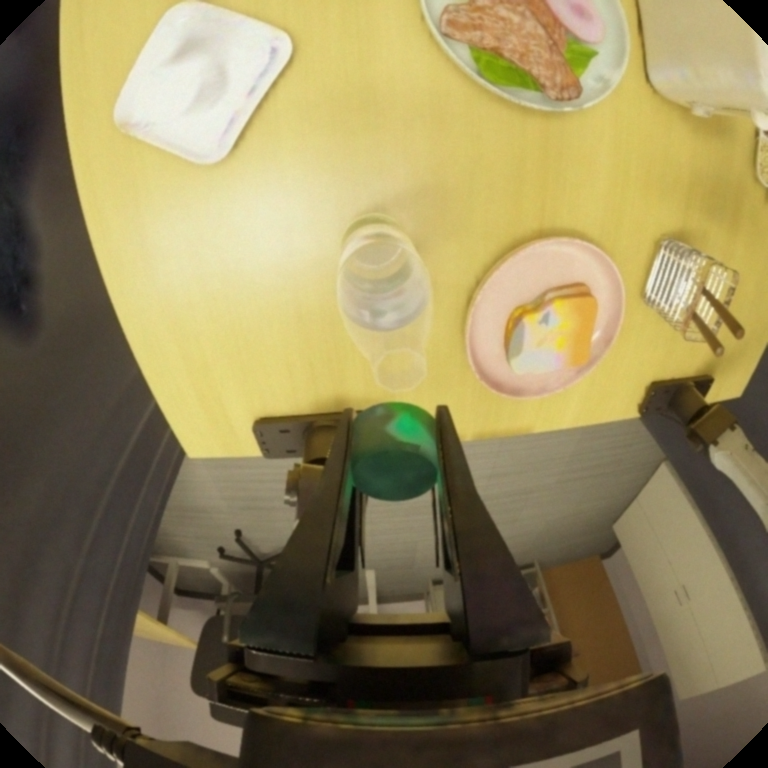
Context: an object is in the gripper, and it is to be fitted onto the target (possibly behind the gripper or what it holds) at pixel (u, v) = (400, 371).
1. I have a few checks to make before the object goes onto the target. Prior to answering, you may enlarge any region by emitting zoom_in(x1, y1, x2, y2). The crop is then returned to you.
zoom_in(250, 300, 460, 510)
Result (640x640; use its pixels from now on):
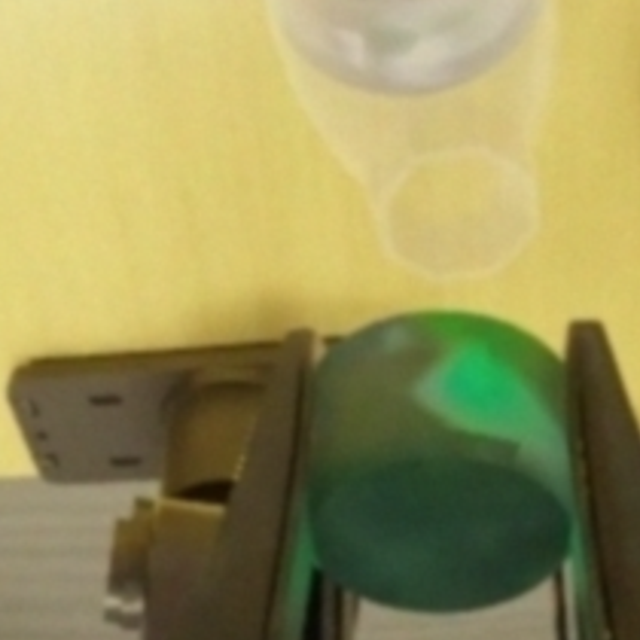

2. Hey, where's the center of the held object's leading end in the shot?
(439, 414)

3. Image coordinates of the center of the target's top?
(457, 216)

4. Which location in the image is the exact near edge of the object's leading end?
(419, 310)

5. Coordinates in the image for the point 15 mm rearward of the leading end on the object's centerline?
(441, 516)

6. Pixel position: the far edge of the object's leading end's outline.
(455, 501)

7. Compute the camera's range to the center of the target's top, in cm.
15.5 cm

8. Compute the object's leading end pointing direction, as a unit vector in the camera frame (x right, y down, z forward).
[0.01, -0.61, 0.79]

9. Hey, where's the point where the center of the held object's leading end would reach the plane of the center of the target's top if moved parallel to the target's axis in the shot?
(411, 212)

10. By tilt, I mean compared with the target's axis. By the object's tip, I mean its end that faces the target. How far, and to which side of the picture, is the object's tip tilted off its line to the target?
5° to the right

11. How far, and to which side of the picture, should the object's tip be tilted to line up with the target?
5° to the left

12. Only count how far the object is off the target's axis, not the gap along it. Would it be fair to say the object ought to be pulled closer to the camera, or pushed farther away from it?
pushed

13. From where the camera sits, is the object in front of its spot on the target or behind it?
in front

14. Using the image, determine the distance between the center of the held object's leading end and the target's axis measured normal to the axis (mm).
6.7 mm
